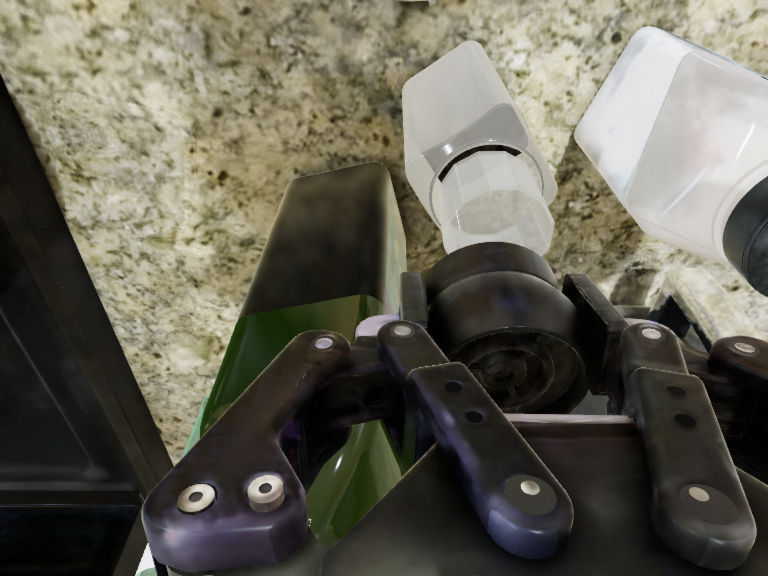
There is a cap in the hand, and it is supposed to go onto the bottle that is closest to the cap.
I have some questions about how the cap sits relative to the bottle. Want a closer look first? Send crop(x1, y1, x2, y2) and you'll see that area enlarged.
crop(310, 60, 670, 420)
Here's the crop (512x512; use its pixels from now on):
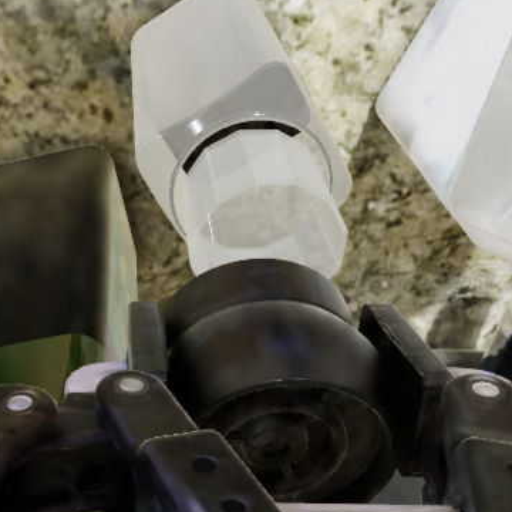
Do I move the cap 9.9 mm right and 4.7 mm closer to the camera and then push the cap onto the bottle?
Not yet. Tilt the cap's tail end 2.1° closer to the camera, pivoting on its leading end. Then make that move, and guide it straight on.
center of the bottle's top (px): x=268, y=249
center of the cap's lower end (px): x=249, y=339
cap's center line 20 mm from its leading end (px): x=263, y=398
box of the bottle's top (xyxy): [190, 179, 346, 311]
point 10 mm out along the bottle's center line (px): x=274, y=270
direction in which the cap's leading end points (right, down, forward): [0.00, -0.63, 0.78]
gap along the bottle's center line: 28.6 mm
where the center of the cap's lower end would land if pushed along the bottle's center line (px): x=235, y=273
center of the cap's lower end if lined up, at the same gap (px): x=287, y=313
